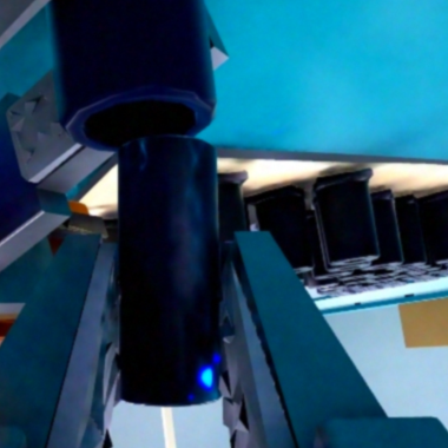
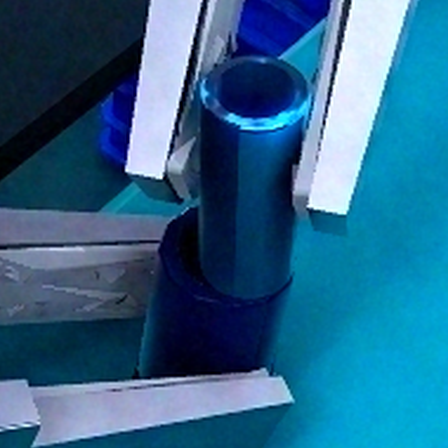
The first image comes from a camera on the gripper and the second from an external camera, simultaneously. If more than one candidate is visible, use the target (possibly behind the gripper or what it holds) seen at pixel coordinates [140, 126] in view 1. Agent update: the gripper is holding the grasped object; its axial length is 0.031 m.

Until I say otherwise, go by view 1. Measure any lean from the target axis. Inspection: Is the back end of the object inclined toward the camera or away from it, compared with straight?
The back end is inclined 2.4° away from the camera.
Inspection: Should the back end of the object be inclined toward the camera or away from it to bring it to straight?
The back end should be inclined 2.4° toward the camera.
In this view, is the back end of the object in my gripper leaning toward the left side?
Yes
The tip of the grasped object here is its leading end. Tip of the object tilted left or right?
Right
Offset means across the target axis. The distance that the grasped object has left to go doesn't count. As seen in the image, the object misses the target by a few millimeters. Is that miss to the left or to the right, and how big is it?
To the right, 3.0 mm
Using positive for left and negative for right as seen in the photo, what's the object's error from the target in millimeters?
-3.0 mm
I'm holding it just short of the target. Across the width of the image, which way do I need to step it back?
To the left.
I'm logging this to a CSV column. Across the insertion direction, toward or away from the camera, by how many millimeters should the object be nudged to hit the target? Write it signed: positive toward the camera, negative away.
3.2
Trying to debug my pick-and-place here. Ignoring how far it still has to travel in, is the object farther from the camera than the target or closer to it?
Farther
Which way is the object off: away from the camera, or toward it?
away
